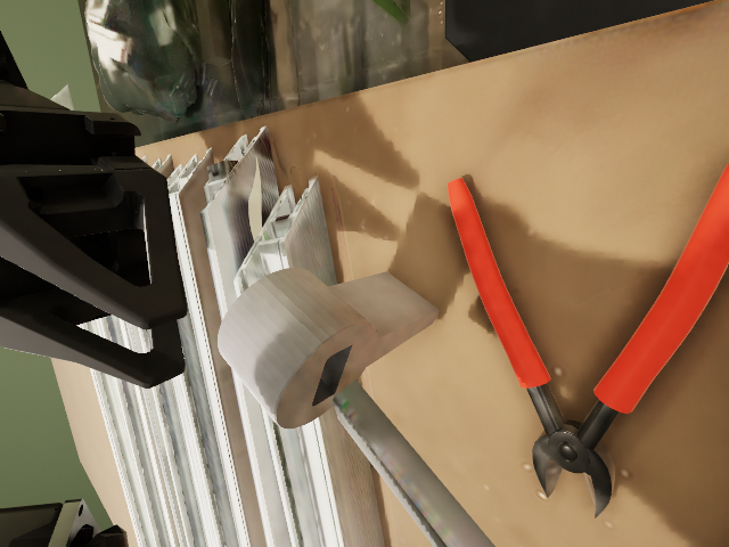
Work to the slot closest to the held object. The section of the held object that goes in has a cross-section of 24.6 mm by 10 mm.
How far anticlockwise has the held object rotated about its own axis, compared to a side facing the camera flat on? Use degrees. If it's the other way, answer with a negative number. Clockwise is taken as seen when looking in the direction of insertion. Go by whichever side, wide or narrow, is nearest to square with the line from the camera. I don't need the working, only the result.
-9

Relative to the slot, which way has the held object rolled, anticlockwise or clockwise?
anticlockwise

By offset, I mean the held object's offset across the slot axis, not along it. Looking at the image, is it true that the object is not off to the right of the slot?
Yes

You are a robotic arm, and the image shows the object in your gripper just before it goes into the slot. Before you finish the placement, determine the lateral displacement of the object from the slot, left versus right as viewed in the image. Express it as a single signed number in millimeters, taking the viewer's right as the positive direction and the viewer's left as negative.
-2.0 mm

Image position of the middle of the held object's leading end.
(346, 400)

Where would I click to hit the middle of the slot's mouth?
(331, 377)

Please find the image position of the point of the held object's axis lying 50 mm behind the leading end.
(449, 531)

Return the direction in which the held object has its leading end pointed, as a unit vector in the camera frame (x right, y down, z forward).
[-0.63, -0.59, 0.50]

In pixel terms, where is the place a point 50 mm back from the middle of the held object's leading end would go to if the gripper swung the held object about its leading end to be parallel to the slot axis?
(459, 518)

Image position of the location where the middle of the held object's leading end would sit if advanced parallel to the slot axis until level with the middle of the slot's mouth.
(328, 381)
